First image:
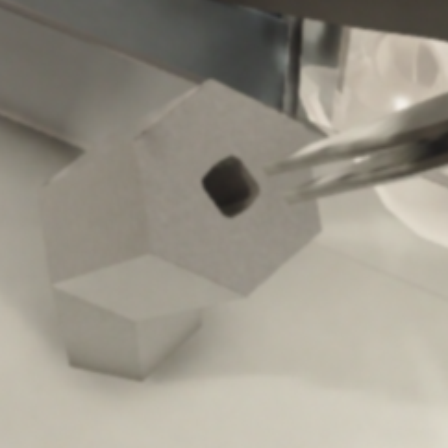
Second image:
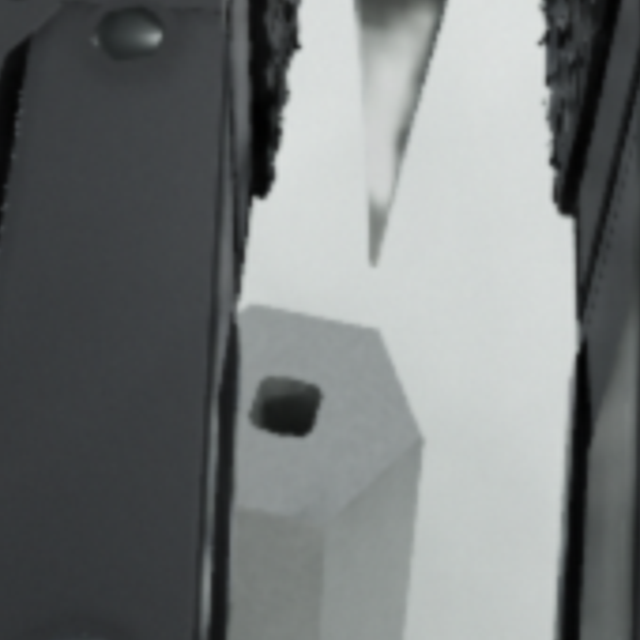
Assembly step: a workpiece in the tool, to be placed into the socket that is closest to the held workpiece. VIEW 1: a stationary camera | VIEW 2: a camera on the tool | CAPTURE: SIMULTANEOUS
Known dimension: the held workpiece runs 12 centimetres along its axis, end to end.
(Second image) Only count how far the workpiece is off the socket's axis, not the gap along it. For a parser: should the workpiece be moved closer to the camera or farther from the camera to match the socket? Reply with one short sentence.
It should be moved farther from the camera.
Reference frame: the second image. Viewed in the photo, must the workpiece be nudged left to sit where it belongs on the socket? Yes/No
Yes
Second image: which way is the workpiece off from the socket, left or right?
right
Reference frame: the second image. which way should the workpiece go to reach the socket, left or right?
left
